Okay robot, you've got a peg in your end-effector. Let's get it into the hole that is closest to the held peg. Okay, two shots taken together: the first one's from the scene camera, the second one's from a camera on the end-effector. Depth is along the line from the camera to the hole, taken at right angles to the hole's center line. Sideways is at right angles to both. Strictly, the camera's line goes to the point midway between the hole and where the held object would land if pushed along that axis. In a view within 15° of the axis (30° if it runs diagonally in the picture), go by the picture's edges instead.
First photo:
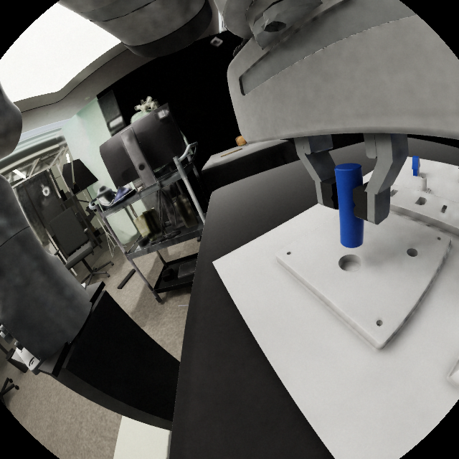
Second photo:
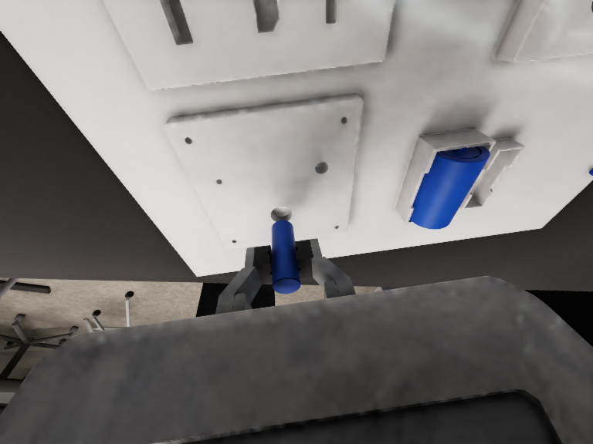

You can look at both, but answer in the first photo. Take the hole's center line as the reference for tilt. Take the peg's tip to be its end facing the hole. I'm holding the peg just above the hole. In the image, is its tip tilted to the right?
No

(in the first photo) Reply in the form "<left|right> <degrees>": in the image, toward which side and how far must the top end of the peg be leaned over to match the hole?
left 2.5

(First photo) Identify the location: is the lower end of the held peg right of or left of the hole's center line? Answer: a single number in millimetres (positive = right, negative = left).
1.2

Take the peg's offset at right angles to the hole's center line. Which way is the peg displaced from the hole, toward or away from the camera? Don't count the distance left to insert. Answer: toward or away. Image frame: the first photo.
away

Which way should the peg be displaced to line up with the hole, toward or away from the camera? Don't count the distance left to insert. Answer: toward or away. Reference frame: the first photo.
toward

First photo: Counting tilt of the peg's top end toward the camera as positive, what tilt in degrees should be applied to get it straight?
3.1°

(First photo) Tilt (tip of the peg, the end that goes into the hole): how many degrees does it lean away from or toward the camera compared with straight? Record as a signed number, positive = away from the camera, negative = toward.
-3.1°
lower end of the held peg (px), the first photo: [351, 241]
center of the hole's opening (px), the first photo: [350, 262]
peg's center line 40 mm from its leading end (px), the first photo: [349, 181]
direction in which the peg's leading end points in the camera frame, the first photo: [0.30, 0.86, 0.41]
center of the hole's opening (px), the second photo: [281, 214]
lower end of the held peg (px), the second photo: [282, 228]
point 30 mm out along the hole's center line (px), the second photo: [284, 244]
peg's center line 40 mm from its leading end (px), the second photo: [285, 273]
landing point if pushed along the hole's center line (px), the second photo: [281, 213]
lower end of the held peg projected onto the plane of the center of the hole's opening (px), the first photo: [351, 260]

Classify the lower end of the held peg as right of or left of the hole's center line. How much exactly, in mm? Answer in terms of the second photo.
left, 0.4 mm
